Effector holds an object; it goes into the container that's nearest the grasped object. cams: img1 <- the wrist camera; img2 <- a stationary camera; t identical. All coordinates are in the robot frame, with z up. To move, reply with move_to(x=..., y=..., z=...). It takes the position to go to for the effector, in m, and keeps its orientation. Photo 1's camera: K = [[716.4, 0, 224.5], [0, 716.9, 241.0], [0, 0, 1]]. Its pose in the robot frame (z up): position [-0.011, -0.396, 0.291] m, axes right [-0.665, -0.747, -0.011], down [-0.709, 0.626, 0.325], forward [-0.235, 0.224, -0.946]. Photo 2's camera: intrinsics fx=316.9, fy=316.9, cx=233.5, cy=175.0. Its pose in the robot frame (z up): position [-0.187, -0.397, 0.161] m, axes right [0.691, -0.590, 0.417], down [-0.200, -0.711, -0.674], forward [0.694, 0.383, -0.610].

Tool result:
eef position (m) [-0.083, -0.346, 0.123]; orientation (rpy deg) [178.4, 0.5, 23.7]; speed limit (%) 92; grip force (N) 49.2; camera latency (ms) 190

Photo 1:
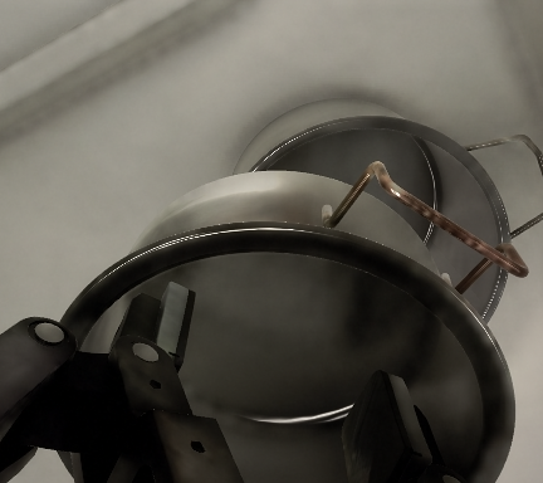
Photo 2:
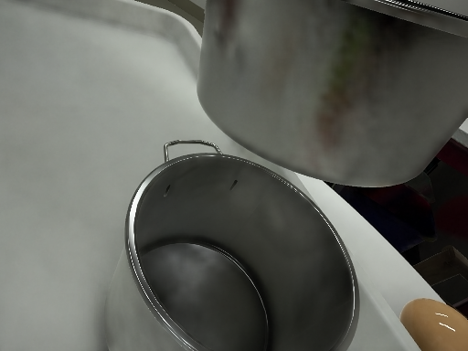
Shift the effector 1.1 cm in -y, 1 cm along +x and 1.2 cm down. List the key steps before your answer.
Now at [-0.083, -0.346, 0.123]
Move by [0.010, -0.011, -0.012]
x: -0.083 + 0.010 = -0.073
y: -0.346 - 0.011 = -0.357
z: 0.123 - 0.012 = 0.111
So: move_to(x=-0.073, y=-0.357, z=0.111)
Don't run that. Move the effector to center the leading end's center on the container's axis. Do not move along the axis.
move_to(x=-0.104, y=-0.366, z=0.123)
